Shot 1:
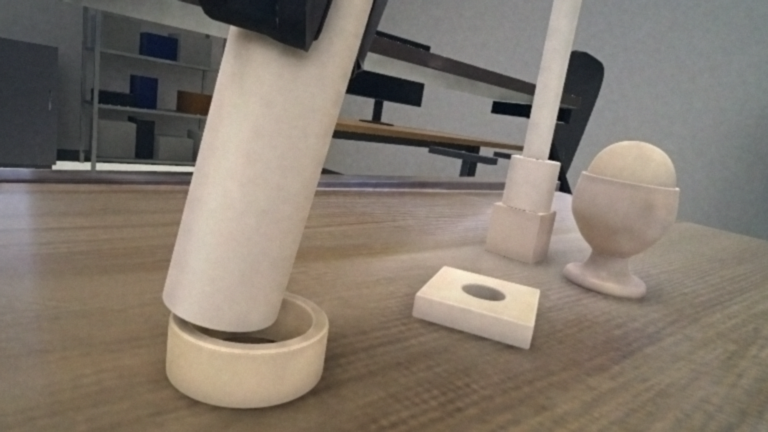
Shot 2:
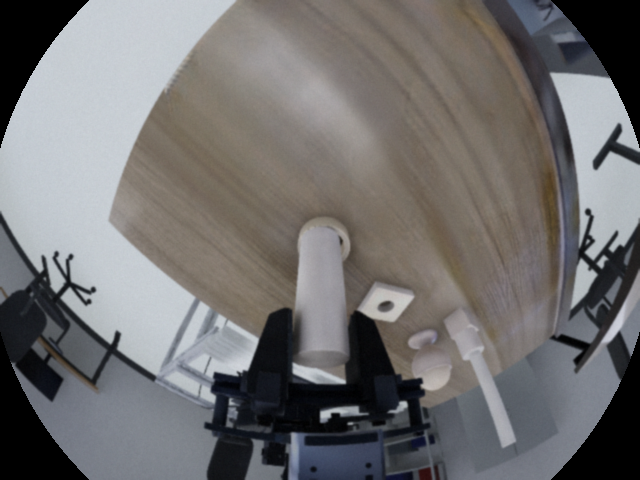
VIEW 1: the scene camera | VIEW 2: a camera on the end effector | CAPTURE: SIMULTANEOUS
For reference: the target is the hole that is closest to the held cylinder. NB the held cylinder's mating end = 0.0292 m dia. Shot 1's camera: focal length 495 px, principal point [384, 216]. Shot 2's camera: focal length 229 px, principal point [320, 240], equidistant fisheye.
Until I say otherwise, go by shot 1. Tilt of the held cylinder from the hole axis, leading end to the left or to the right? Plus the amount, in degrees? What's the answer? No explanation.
9.3° left
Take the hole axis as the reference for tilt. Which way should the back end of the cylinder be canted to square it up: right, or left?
It should be canted left.
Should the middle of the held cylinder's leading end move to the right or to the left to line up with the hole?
right
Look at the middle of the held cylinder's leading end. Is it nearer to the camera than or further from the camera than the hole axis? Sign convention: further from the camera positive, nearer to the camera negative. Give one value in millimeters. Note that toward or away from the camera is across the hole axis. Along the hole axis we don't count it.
-0.5
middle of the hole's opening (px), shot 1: [252, 313]
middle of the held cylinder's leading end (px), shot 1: [221, 304]
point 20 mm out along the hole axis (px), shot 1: [260, 241]
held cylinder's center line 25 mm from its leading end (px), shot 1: [246, 214]
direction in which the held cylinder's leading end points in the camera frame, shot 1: [-0.31, 0.93, 0.18]
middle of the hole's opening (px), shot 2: [323, 248]
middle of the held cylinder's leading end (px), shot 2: [320, 242]
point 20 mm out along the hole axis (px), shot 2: [323, 264]
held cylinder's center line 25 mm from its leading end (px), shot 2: [320, 266]
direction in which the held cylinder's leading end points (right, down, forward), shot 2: [-0.01, -0.65, 0.76]
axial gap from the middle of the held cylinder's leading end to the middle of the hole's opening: 2.5 mm
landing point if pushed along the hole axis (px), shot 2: [320, 240]
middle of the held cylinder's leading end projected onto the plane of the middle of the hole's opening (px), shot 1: [221, 312]
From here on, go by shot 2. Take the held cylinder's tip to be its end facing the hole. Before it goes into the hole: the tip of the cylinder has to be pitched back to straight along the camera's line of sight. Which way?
Away from the lens
